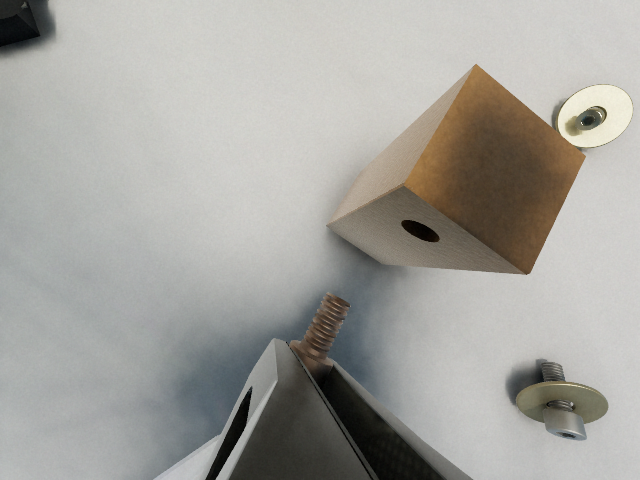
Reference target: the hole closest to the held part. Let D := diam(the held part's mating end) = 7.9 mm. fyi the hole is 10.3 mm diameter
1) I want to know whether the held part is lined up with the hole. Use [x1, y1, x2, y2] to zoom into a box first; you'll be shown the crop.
[280, 200, 500, 420]
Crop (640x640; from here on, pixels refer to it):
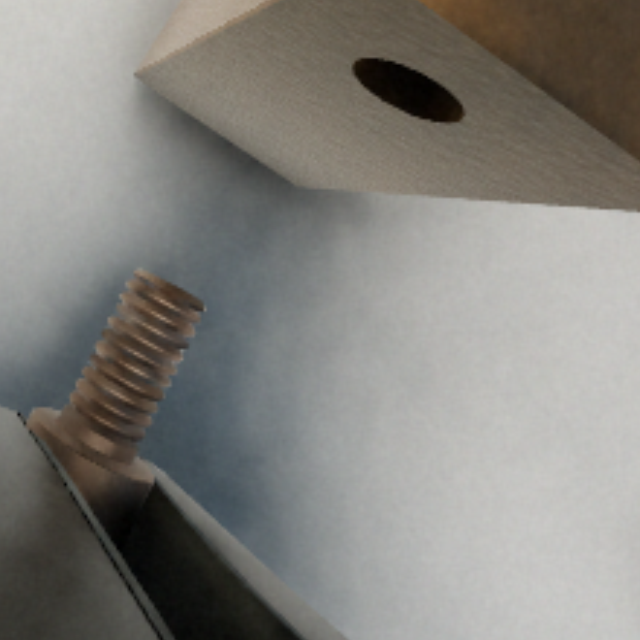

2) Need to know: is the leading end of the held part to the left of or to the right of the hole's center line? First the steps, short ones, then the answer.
Leading end at (172, 284), hole at (406, 91)
Gap along the axis ≈ 25.4 mm
Pushed straight in, it lands at (302, 67)
Its miss has a component of 101.9 px left
Scale that way ≈ 10.82 px/mm
Offset = 101.9 / 10.82 = 9.4 mm
Final answer: left

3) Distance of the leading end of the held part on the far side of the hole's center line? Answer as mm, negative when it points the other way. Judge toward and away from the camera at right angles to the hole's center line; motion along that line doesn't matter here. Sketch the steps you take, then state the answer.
Leading end at (172, 284), hole at (406, 91)
Gap along the axis ≈ 25.4 mm
Pushed straight in, it lands at (302, 67)
Its miss has a component of 27.2 px to the far side
Scale that way ≈ 3.65 px/mm
Offset = 27.2 / 3.65 = 7.5 mm
Final answer: 7.5

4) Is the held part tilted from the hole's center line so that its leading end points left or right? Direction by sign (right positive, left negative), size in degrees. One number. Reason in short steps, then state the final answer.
Leading end at (172, 284)
20 mm back along its center line: (74, 482)
If it were straight, that would be at (59, 472)
The difference has a component of 17.5 px right
At about 11.09 px/mm, that's 17.5 / 11.09 = 1.6 mm
Its back end leans asin(1.6 / 20) = 5° that way, so its leading end points left
Final answer: -5

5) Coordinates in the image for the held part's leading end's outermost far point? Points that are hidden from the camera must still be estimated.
(174, 286)

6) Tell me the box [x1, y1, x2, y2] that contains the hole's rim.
[352, 57, 464, 123]
